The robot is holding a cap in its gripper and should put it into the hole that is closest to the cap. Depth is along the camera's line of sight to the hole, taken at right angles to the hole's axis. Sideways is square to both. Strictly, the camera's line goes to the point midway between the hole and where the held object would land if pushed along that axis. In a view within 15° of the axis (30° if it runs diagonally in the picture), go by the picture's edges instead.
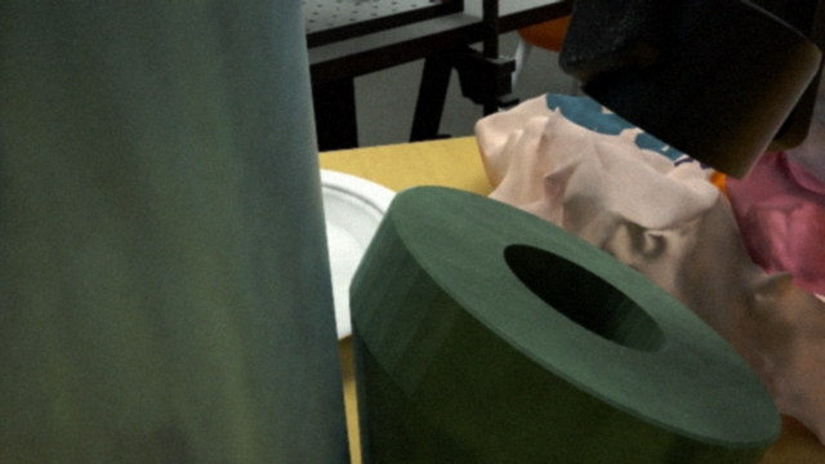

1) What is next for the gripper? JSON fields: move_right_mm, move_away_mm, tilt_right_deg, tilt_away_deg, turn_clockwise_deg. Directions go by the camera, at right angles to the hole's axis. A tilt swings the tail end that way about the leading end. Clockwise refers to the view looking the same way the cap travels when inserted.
{"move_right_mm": 4.4, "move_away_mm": -5.1, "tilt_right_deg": -1, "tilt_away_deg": 0, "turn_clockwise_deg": 0}

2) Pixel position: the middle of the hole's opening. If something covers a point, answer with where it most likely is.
x=584, y=294

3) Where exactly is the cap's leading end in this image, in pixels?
x=659, y=133

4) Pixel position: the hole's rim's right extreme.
x=667, y=345

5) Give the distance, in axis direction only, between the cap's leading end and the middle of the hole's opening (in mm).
35.6 mm

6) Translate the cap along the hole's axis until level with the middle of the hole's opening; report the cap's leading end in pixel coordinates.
x=570, y=278

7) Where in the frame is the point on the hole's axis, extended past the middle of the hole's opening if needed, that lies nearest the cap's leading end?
x=678, y=146
